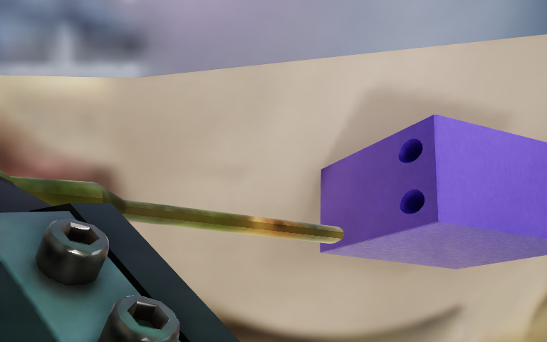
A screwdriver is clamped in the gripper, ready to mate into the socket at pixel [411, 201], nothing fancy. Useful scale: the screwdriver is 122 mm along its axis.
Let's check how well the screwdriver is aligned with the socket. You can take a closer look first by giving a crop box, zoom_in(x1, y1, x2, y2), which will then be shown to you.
zoom_in(190, 12, 520, 342)
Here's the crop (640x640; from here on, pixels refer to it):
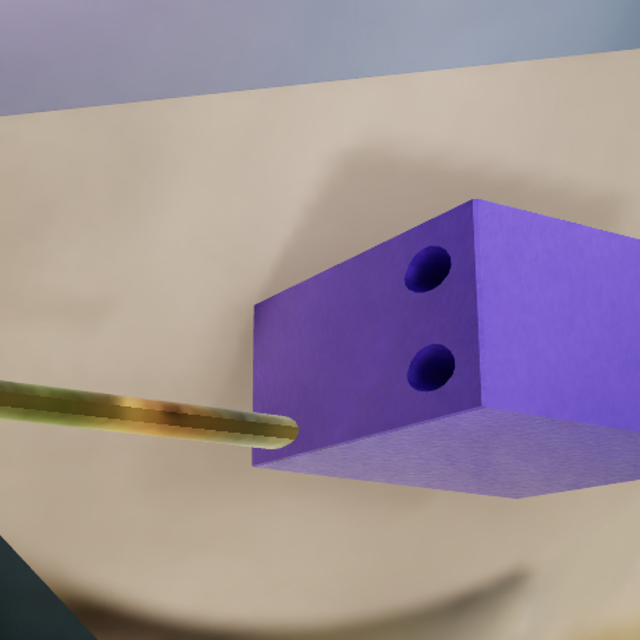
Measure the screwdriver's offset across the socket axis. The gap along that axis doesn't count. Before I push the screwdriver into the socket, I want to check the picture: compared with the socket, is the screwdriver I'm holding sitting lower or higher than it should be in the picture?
lower
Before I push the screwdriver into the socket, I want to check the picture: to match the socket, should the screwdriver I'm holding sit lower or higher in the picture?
higher
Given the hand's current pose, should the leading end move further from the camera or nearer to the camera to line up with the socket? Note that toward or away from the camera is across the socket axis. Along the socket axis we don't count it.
further
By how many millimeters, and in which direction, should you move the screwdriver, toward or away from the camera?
4.2 mm away from the camera
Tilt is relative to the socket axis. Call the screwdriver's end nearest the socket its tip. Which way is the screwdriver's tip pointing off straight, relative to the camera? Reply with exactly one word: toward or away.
away
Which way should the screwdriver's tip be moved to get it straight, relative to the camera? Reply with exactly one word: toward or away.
toward
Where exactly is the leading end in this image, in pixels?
x=278, y=432
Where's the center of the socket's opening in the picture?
x=430, y=367
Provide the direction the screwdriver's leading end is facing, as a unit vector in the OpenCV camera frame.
[0.78, 0.16, 0.61]
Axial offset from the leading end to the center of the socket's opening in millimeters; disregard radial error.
21.3 mm
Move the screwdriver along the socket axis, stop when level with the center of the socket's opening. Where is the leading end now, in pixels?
x=441, y=454
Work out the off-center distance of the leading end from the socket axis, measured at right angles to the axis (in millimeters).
10.4 mm
